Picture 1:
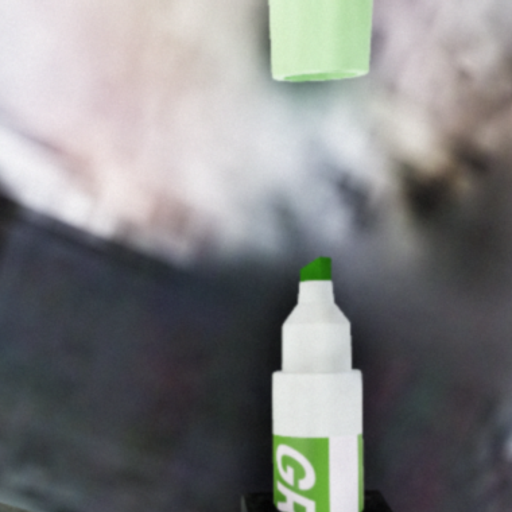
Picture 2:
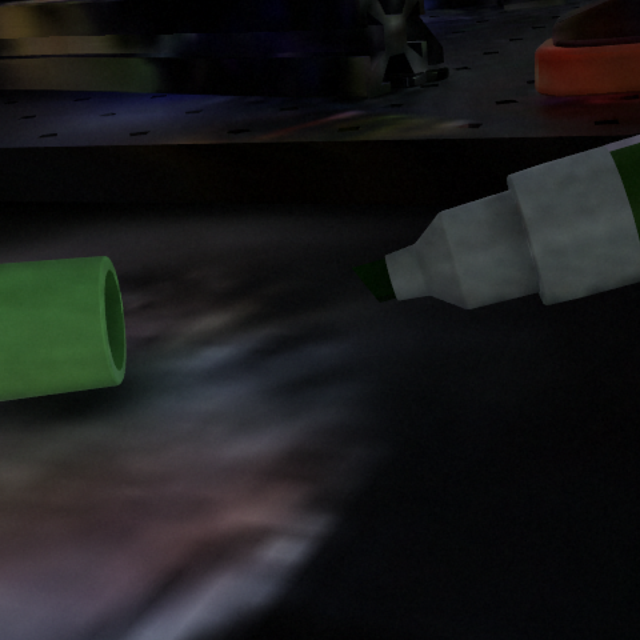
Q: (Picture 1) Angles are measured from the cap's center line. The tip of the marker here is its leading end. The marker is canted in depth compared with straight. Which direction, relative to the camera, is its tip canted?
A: Away from the camera

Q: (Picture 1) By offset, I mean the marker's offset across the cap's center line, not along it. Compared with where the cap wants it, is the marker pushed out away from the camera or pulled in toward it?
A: Pulled in
